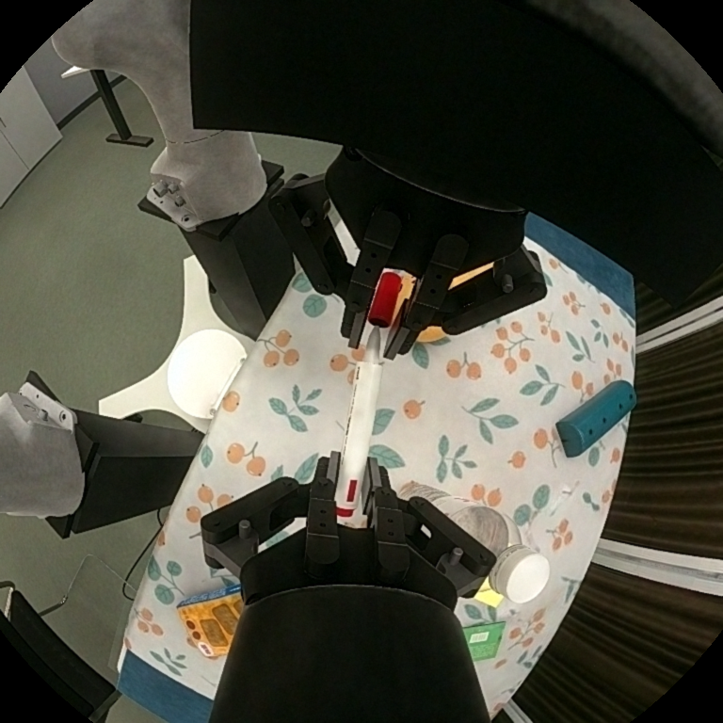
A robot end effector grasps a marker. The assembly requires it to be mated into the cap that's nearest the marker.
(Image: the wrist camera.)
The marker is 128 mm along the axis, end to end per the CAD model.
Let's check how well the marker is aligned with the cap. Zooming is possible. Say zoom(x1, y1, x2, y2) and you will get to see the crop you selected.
zoom(320, 290, 420, 390)
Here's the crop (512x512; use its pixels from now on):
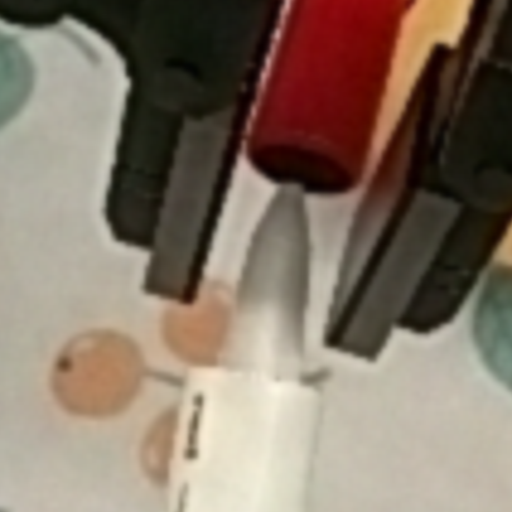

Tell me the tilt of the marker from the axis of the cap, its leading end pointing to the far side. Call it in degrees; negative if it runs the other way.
-10

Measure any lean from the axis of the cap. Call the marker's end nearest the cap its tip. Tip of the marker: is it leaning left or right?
Left.

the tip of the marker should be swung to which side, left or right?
right

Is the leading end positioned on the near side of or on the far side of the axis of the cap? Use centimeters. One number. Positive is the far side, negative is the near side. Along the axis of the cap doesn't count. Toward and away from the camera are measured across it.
-0.1

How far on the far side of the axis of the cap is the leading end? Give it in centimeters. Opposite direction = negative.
-0.1
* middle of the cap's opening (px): (301, 170)
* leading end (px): (291, 184)
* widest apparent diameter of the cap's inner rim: 105 px
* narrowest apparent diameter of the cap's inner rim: 43 px
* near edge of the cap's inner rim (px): (307, 149)
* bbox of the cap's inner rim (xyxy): [250, 144, 352, 195]
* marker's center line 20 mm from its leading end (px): (265, 335)
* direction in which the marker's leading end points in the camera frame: [0.17, -0.98, 0.11]
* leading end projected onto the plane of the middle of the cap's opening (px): (296, 167)
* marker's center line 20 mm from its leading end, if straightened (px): (250, 325)
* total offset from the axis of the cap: 0.1 cm
